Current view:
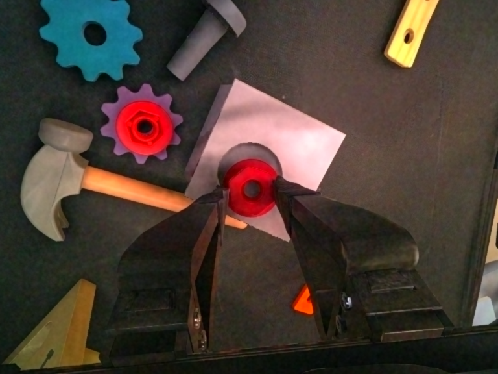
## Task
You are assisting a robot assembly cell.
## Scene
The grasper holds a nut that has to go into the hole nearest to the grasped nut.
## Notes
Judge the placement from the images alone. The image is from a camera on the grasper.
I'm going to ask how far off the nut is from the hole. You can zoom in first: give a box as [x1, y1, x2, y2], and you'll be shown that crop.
[190, 120, 320, 250]
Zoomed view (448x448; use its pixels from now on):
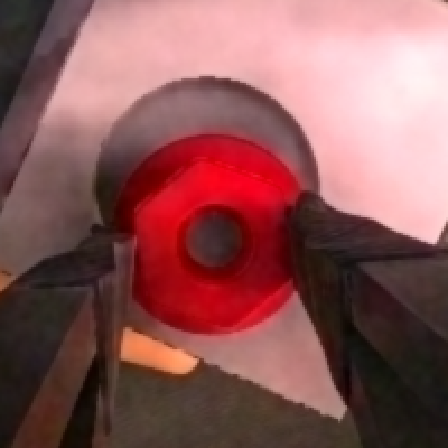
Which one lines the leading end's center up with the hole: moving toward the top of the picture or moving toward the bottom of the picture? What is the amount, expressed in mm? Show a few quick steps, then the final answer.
Leading end at (211, 234), hole at (206, 192)
Gap along the axis ≈ 1.7 mm
Pushed straight in, it lands at (211, 232)
Its miss has a component of 40.5 px toward the bottom of the picture
Scale that way ≈ 5.7 px/mm
Offset = 40.5 / 5.7 = 7.1 mm
So: 7.1 mm up
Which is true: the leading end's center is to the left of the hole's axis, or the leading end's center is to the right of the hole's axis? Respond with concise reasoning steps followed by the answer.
Leading end at (211, 234), hole at (206, 192)
Gap along the axis ≈ 1.7 mm
Pushed straight in, it lands at (211, 232)
Its miss has a component of 5.6 px to the right
Scale that way ≈ 5.81 px/mm
Offset = 5.6 / 5.81 = 1.0 mm
So: Right
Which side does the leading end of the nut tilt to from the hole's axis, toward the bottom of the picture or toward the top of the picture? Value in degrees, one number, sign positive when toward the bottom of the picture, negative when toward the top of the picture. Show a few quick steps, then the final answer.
Leading end at (211, 234)
10 mm back along its center line: (214, 242)
If it were straight, that would be at (214, 248)
The difference has a component of 6.3 px toward the top of the picture
At about 6.05 px/mm, that's 6.3 / 6.05 = 1.0 mm
Its back end leans asin(1.0 / 10) = 6° that way, so its leading end points toward the bottom of the picture
So: 6
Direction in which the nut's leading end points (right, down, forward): [-0.03, -0.11, 0.99]
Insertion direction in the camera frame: [-0.03, -0.21, 0.98]
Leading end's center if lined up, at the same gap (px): (206, 194)
